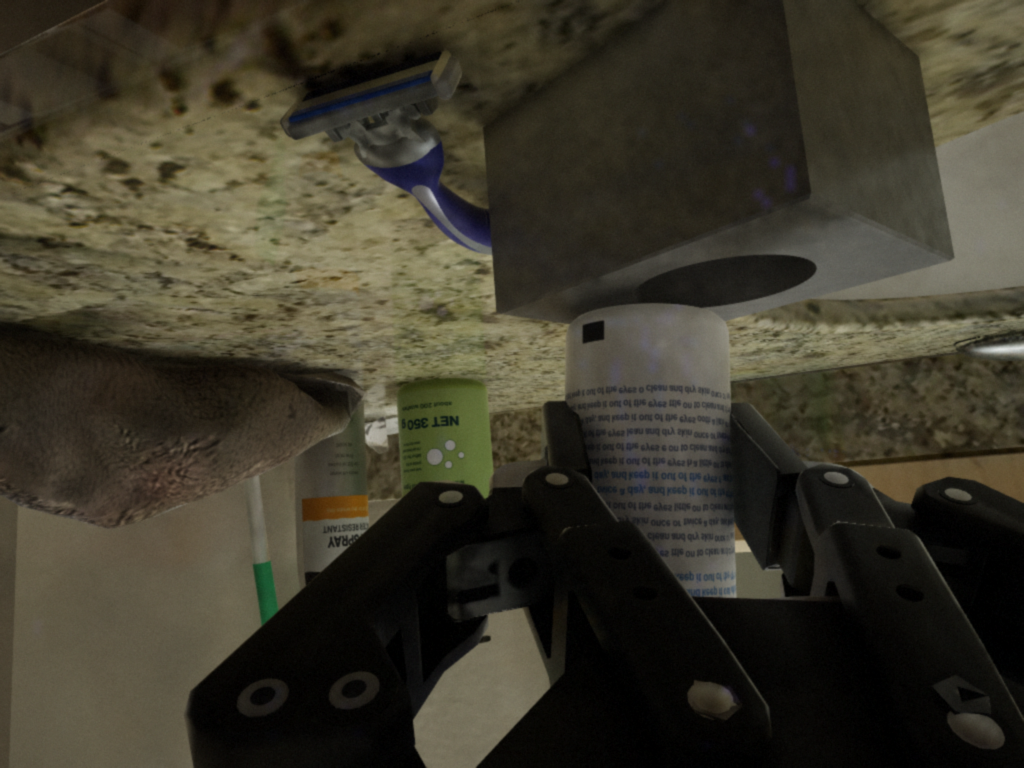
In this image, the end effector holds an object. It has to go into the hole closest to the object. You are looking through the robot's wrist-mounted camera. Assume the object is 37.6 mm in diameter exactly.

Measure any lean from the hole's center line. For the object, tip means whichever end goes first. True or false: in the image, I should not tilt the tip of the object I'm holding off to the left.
False

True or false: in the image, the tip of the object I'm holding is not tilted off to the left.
True

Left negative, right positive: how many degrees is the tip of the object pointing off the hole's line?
5.2°

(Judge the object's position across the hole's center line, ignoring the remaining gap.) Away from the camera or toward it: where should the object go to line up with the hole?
Toward it

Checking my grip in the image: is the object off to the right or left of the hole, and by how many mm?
Left, 17.7 mm

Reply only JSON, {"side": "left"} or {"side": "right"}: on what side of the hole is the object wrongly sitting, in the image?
{"side": "left"}
